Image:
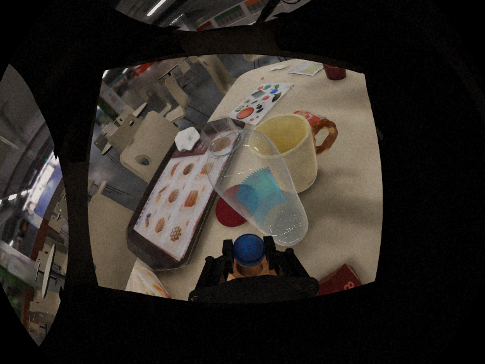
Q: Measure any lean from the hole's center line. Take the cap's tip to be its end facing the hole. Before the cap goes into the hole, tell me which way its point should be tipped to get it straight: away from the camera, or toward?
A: Toward
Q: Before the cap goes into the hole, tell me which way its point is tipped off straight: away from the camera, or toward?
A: Away
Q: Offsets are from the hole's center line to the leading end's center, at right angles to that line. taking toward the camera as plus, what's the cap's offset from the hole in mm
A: +2.1 mm
